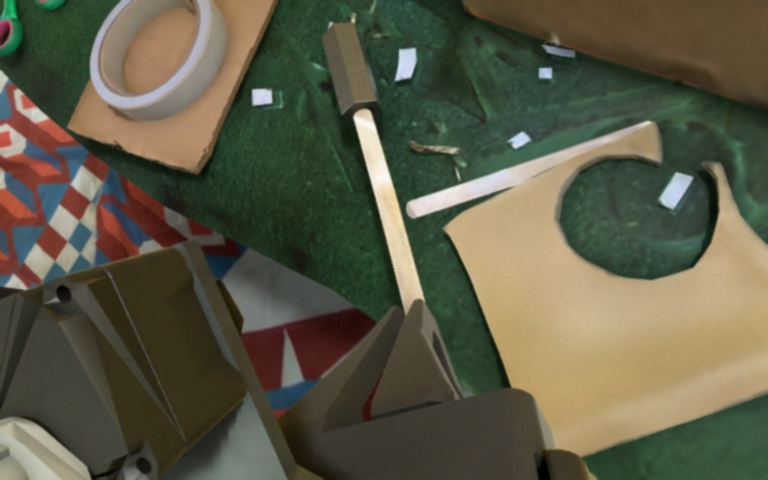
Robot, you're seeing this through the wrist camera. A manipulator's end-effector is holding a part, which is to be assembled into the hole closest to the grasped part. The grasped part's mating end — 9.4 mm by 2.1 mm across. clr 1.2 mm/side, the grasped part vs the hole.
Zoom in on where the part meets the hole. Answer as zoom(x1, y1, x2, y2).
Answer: zoom(300, 70, 410, 180)
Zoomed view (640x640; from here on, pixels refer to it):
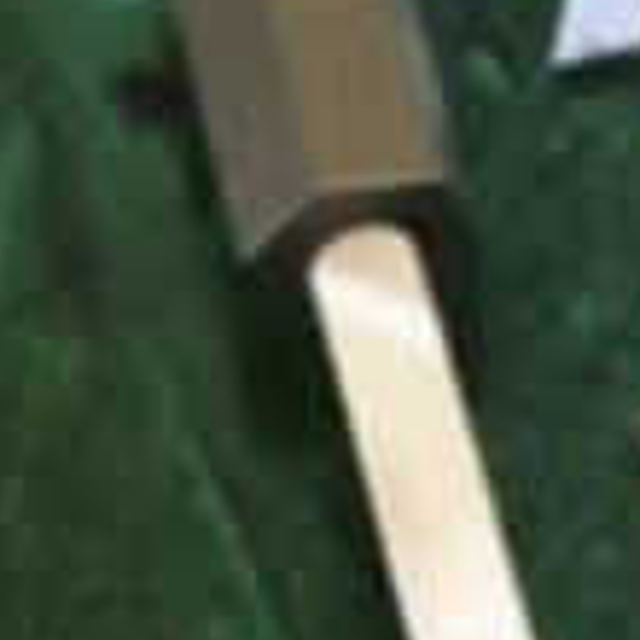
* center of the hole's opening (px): (364, 252)
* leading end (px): (356, 238)
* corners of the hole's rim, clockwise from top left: (293, 266), (418, 213), (435, 239), (312, 290)
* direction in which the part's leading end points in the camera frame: [-0.24, -0.91, 0.33]
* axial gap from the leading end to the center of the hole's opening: 2.2 mm
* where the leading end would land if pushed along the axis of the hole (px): (350, 216)
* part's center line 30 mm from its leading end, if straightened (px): (441, 547)
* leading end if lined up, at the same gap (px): (370, 274)
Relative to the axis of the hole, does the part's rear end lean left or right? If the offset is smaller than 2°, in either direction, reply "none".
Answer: none
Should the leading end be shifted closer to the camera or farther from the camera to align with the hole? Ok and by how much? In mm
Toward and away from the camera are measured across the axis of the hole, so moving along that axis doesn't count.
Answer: farther, 5.7 mm
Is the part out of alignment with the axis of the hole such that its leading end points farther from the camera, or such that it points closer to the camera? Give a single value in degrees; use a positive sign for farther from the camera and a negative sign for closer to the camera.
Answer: 1
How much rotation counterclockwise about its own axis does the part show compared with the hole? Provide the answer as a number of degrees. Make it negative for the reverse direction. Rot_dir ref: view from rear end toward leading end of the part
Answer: -8
